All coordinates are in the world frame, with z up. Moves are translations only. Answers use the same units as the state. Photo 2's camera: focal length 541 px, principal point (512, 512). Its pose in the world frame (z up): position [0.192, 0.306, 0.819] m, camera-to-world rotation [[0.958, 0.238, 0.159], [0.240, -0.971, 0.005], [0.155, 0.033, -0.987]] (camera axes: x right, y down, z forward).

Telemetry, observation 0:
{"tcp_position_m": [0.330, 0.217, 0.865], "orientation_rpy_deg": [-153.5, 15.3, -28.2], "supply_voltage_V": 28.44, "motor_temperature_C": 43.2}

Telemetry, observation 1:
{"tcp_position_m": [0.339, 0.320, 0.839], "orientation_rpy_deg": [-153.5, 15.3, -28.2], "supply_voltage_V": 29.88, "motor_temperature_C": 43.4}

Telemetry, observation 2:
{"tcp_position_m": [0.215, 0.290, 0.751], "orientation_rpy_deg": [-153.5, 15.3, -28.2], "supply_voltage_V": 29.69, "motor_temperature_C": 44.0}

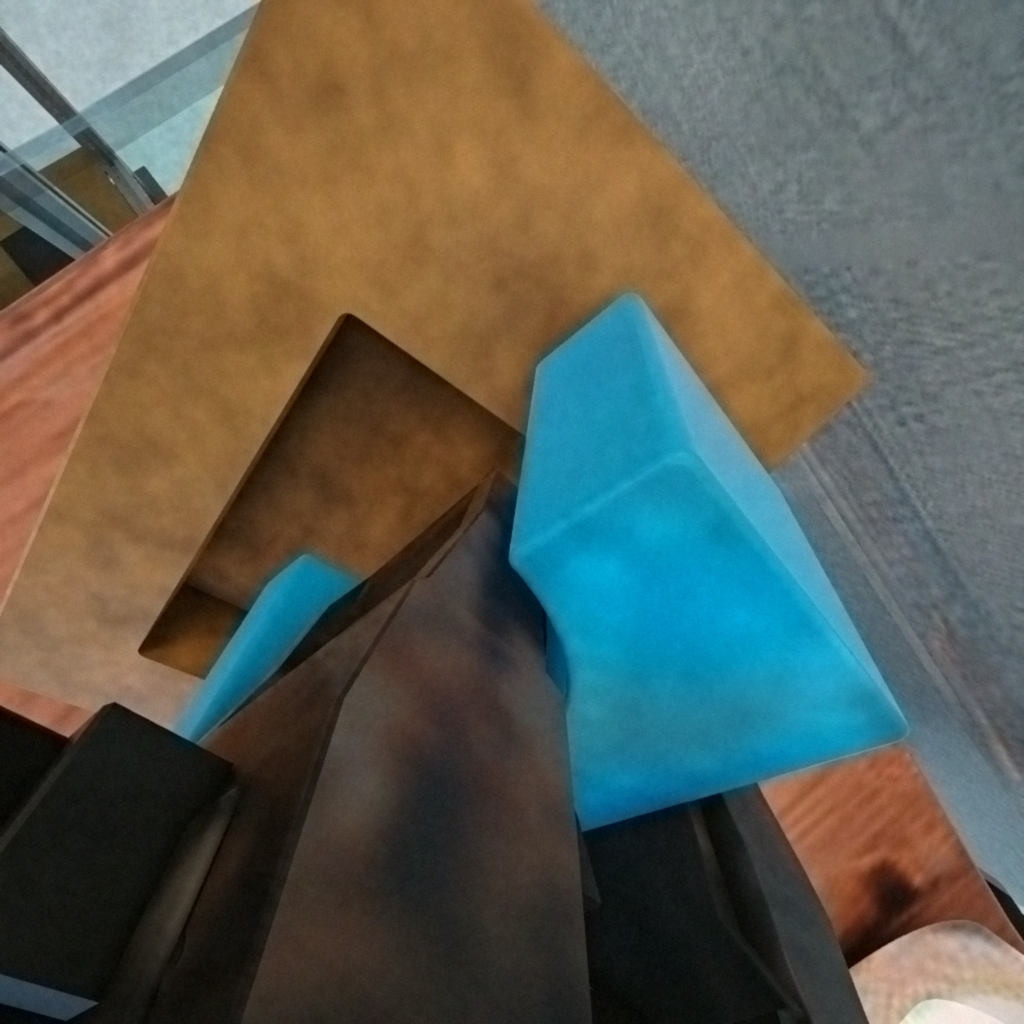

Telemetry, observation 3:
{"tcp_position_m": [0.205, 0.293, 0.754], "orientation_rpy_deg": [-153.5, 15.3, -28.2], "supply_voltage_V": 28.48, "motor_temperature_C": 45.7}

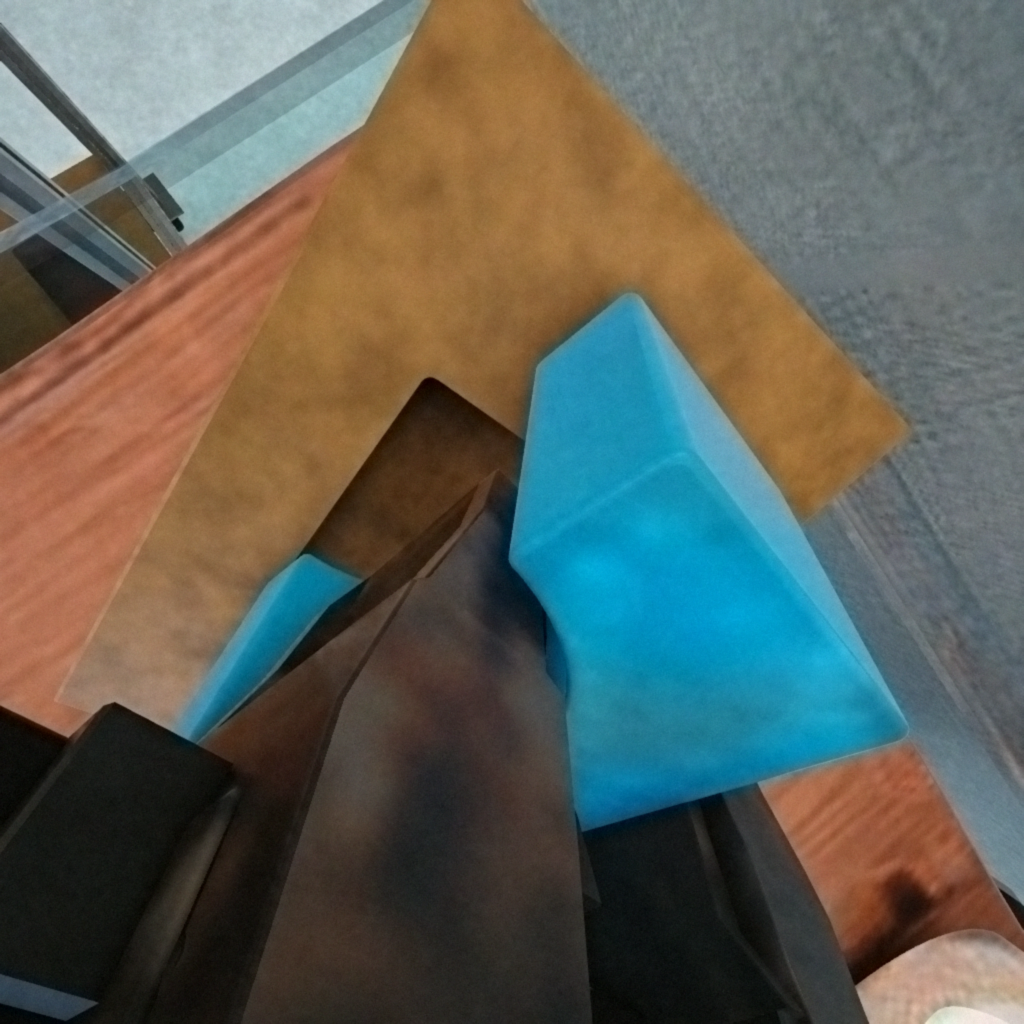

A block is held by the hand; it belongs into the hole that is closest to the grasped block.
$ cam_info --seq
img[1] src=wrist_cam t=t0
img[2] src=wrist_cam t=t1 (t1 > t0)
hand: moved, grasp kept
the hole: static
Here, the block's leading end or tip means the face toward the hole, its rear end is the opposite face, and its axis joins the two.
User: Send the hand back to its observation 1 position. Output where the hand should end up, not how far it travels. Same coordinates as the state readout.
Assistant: [0.339, 0.320, 0.839]

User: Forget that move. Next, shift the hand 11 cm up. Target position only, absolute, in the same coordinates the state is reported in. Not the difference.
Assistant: [0.205, 0.293, 0.864]
